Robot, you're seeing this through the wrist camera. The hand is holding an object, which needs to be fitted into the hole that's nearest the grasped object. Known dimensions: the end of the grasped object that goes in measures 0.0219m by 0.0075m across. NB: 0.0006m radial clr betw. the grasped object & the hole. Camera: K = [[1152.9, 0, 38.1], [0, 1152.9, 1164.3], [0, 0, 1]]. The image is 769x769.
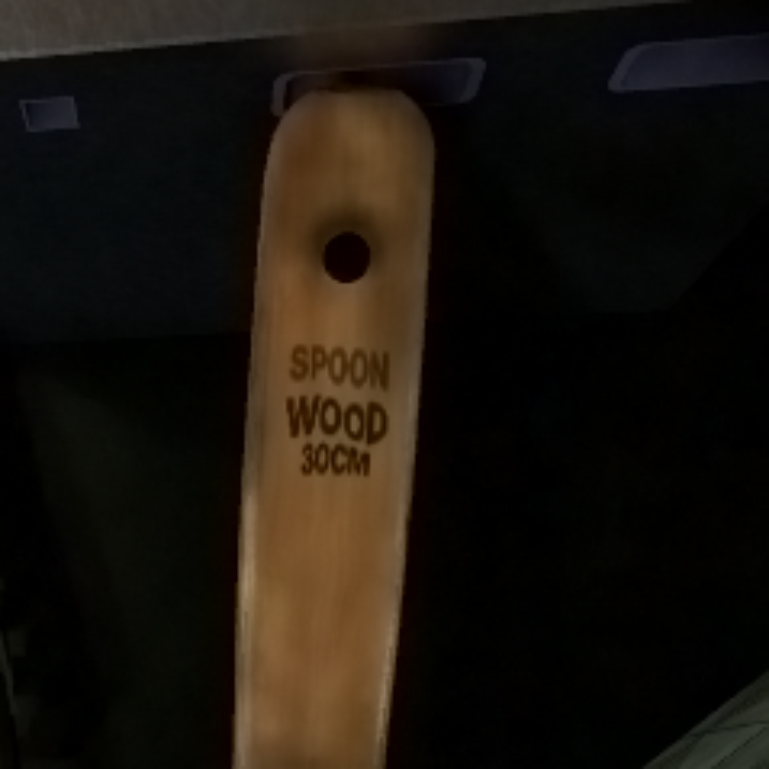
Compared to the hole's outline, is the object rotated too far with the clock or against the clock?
with
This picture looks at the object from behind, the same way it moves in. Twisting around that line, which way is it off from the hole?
Clockwise.
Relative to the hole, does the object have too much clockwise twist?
Yes.
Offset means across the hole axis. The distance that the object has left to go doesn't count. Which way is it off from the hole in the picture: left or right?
Left
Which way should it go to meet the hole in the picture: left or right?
Right
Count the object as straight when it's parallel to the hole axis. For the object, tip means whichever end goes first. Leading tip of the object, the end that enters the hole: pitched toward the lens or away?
Away
